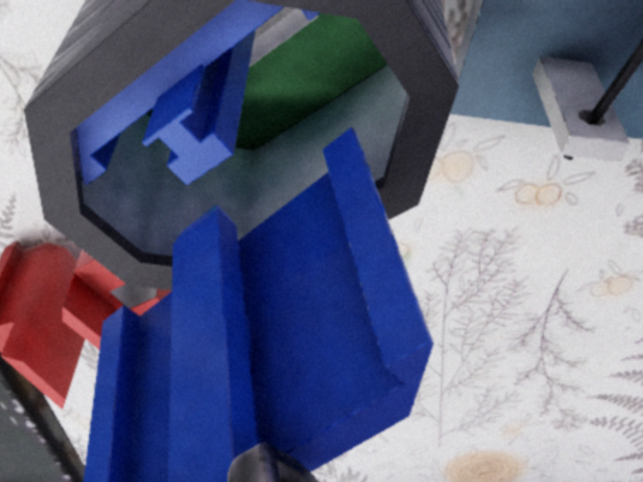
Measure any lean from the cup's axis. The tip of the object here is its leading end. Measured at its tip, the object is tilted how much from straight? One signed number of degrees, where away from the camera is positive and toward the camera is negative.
+6°

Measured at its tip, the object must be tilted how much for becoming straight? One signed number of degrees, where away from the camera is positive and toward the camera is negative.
-6°

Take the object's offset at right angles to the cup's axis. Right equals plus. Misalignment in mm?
2 mm

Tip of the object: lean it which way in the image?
Right

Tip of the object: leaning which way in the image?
Left

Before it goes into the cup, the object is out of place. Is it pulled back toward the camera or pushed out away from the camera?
Pushed out

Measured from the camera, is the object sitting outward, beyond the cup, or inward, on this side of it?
Outward

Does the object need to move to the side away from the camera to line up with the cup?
No
